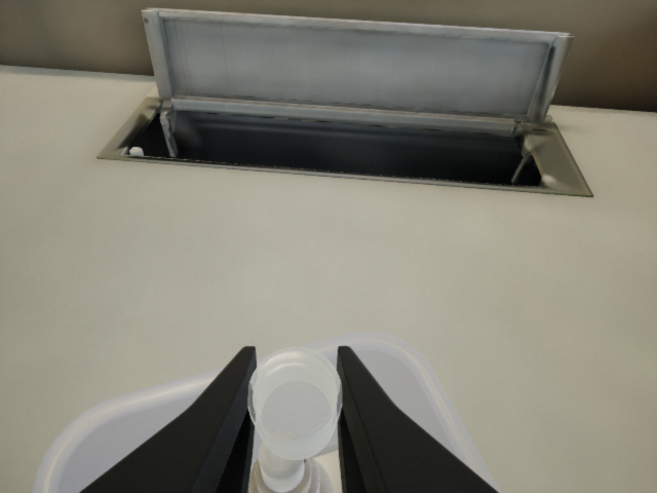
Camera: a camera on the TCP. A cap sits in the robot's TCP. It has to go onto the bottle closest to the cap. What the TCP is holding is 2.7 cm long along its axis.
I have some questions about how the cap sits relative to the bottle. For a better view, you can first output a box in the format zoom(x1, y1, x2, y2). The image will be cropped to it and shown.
zoom(150, 260, 370, 480)
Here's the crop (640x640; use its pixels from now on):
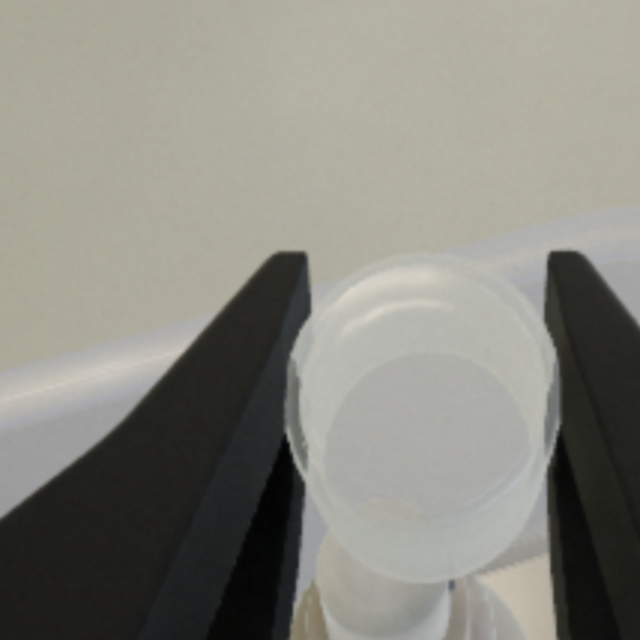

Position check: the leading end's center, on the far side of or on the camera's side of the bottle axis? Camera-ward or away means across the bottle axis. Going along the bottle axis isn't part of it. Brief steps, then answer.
Leading end at (428,456), bottle at (382,561)
Gap along the axis ≈ 18.8 mm
Pushed straight on, it lands at (432,536)
Its miss has a component of 17.3 px away from the camera
Scale that way ≈ 9.93 px/mm
Offset = 17.3 / 9.93 = 1.7 mm
So: far side

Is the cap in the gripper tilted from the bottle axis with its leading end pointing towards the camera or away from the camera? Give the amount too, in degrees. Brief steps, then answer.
If it were straight, the cap would be seen about 24° from end-on
It's seen about 11° from end-on
Its upper end leans 24 - 11 = 13° towards the camera, so its leading end points away from the camera
So: away, 13 degrees

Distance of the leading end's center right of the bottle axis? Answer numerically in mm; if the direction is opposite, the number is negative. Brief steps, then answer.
Leading end at (428,456), bottle at (382,561)
Gap along the axis ≈ 18.8 mm
Pushed straight on, it lands at (432,536)
Its miss has a component of 52.5 px right
Scale that way ≈ 9.83 px/mm
Offset = 52.5 / 9.83 = 5.3 mm
So: 5.3
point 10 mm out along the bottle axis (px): (376,521)
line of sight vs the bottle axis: 21 degrees
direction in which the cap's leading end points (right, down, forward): [-0.05, 0.53, 0.85]
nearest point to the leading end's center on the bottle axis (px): (372,482)
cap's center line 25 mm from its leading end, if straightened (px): (420,318)
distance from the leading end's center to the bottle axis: 5.6 mm
